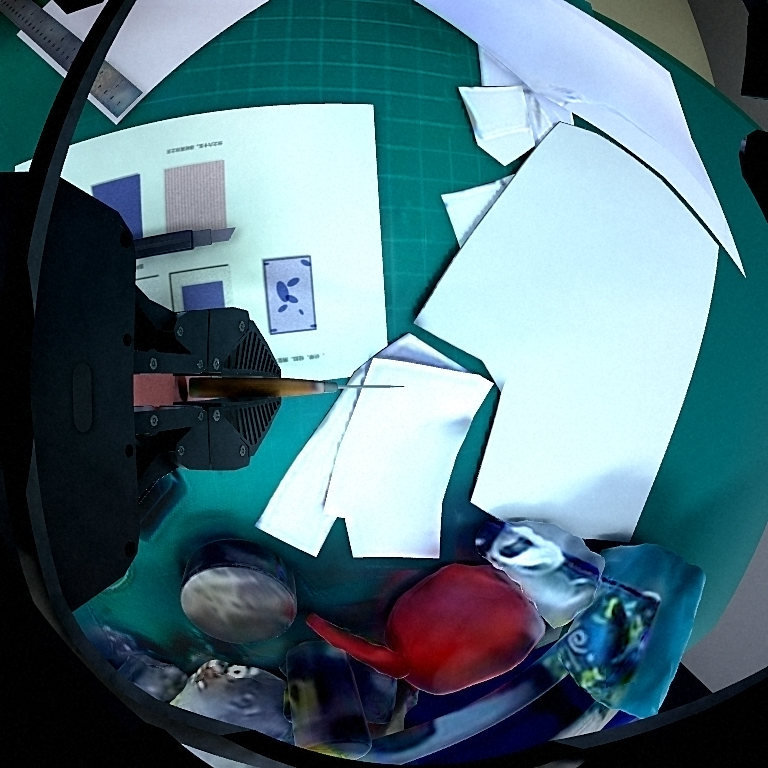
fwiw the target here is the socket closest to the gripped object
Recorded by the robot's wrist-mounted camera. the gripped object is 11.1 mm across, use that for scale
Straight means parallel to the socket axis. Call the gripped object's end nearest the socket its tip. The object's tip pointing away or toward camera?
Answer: toward

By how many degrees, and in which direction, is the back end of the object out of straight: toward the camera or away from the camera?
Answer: 13°, away from the camera

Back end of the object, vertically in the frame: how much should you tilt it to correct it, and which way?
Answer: 8°, up

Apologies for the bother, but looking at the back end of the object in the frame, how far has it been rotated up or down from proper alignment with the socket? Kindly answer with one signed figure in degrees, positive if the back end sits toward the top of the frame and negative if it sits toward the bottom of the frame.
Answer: -8°
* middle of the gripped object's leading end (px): [188, 387]
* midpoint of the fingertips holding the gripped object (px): [258, 387]
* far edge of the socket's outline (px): [187, 386]
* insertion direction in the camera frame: [-0.97, 0.14, -0.22]
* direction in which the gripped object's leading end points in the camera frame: [-0.90, 0.00, -0.43]
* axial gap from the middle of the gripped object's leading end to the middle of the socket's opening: 0.34 cm
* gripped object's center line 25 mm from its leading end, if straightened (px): [232, 381]
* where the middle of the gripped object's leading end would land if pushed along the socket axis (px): [183, 388]
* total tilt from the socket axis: 15°
